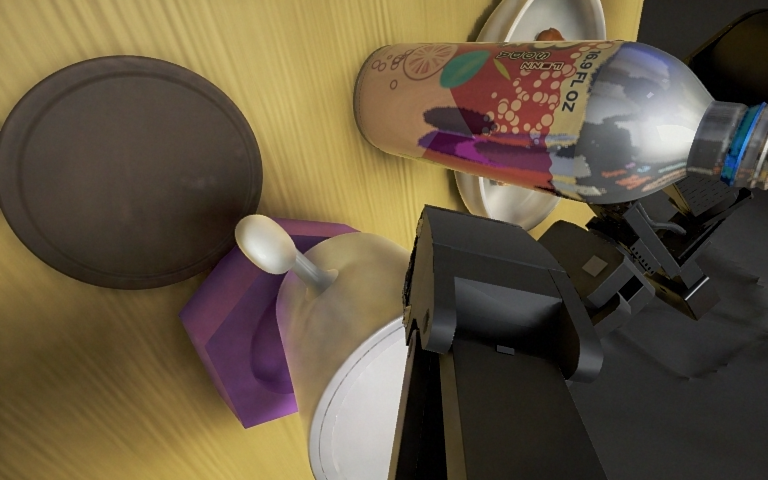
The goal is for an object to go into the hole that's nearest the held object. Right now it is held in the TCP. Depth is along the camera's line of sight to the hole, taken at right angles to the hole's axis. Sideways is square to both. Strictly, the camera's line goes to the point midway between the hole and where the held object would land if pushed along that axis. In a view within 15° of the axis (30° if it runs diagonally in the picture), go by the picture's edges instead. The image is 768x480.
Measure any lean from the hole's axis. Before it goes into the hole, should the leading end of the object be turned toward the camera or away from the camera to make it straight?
toward
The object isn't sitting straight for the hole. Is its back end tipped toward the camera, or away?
Toward
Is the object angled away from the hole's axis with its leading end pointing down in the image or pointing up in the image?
Up
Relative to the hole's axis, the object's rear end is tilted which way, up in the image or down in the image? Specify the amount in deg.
Down, 13°
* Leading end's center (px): (349, 298)
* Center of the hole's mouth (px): (316, 329)
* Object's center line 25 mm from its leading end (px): (365, 321)
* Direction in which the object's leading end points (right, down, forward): [-0.39, -0.32, 0.87]
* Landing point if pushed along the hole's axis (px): (332, 287)
